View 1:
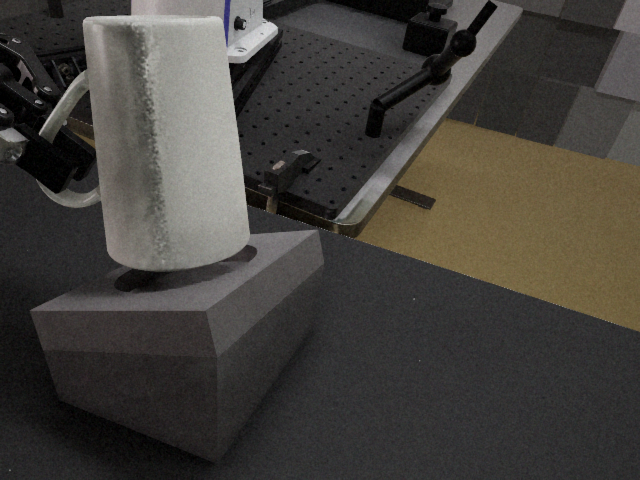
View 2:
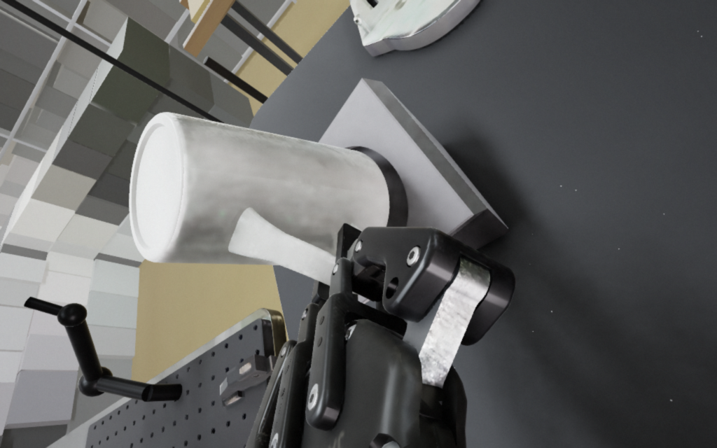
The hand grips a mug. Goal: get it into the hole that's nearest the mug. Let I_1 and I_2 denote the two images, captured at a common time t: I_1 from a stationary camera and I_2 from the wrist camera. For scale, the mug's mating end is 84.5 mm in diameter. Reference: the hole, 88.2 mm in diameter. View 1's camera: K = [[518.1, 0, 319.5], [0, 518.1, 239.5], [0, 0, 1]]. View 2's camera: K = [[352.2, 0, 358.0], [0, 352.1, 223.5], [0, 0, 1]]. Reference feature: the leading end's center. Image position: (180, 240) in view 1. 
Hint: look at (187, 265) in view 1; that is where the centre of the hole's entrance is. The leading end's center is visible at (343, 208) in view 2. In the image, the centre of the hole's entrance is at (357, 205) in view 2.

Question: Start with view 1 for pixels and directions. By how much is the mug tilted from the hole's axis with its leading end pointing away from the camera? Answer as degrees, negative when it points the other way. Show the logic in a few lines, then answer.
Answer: If it were straight, the mug would be seen about 79° from end-on
It's seen about 66° from end-on
Its rear end leans 79 - 66 = 13° closer to the camera, so its leading end points farther from the camera
=> 13

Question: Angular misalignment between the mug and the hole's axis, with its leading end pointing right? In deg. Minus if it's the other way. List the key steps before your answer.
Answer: Leading end at (180, 240)
50 mm back along its center line: (171, 161)
If it were straight, that would be at (160, 159)
The difference has a component of 9.9 px right
At about 1.77 px/mm, that's 9.9 / 1.77 = 5.6 mm
Its rear end leans asin(5.6 / 50) = 6° that way, so its leading end points left
=> -6
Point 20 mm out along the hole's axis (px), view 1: (179, 234)
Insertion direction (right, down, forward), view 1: [0.17, 0.95, 0.25]
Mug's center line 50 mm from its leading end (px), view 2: (287, 201)
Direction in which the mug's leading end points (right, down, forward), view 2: [0.67, 0.05, 0.74]
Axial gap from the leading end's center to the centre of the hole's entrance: 16.5 mm
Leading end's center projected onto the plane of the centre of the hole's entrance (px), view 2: (357, 204)
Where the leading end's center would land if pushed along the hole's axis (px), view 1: (187, 265)
